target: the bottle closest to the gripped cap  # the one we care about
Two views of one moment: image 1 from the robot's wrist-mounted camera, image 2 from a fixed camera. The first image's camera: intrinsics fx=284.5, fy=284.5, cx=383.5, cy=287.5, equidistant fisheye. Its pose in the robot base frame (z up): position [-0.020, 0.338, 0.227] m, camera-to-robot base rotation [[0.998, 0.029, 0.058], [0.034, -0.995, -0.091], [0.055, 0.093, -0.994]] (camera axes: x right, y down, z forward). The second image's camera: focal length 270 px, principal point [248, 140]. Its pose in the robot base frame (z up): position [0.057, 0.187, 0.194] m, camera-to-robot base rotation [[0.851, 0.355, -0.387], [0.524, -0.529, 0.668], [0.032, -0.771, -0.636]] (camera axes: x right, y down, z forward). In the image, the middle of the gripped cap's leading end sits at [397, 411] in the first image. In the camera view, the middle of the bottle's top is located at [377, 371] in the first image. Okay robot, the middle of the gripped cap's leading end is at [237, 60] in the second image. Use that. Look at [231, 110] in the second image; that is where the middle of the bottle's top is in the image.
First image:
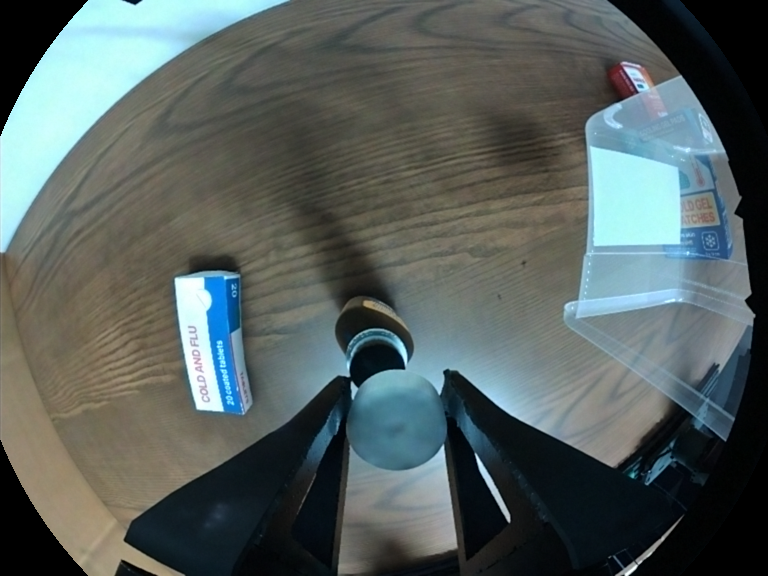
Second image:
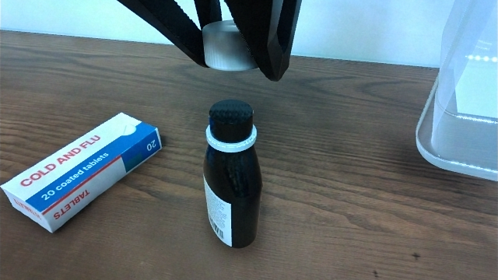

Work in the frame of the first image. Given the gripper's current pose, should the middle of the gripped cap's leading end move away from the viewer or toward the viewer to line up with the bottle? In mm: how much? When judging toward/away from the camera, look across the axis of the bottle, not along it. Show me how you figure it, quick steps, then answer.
The first image: leading end at [397, 411], bottle at [377, 371]
The second image: leading end at [237, 60], bottle at [231, 110]
Let g be the gap along the axis, d the offset away from the first image's camera, and s the offset to the right in the first image
s ≈ 5.2 mm
In the first image it looks 14.4 mm out along the axis: 0.38 g + 0.92 d - 0.05 s = 14.4
In the second image it looks 23.5 mm out along the axis: 0.84 g - 0.5 d - 0.24 s = 23.5
Solving: g = 31.3 mm, d = 3.0 mm
Answer: 3.0 mm toward

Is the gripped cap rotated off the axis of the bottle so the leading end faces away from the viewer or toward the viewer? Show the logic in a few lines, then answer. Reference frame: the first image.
If it were straight, the gripped cap would be seen about 31° from end-on
It's seen about 27° from end-on
Its back end leans 31 - 27 = 4° toward the viewer, so its leading end points away from the viewer
Answer: away

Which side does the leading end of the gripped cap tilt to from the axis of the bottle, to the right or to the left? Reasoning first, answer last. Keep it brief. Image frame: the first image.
Leading end at [397, 411]
10 mm back along its center line: [396, 425]
If it were straight, that would be at [400, 426]
The difference has a component of 3.2 px to the left
At about 3.28 px/mm, that's 3.2 / 3.28 = 1.0 mm
Its back end leans asin(1.0 / 10) = 6° that way, so its leading end points to the right
Answer: right

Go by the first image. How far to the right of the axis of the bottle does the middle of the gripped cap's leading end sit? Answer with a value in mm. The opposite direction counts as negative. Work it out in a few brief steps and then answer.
Leading end at [397, 411], bottle at [377, 371]
Gap along the axis ≈ 31.4 mm
Pushed straight on, it lands at [390, 375]
Its miss has a component of 11.9 px to the right
Scale that way ≈ 2.29 px/mm
Offset = 11.9 / 2.29 = 5.2 mm
Answer: +5.2
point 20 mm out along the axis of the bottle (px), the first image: [379, 390]
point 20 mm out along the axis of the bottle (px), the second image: [230, 77]
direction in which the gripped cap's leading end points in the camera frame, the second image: [0.03, 0.83, 0.55]
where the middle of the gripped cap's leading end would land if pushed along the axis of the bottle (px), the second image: [237, 115]

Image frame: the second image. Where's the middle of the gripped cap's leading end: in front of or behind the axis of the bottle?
in front

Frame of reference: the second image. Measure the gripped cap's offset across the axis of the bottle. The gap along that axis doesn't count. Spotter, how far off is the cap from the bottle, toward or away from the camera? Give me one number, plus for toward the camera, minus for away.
+4.9 mm
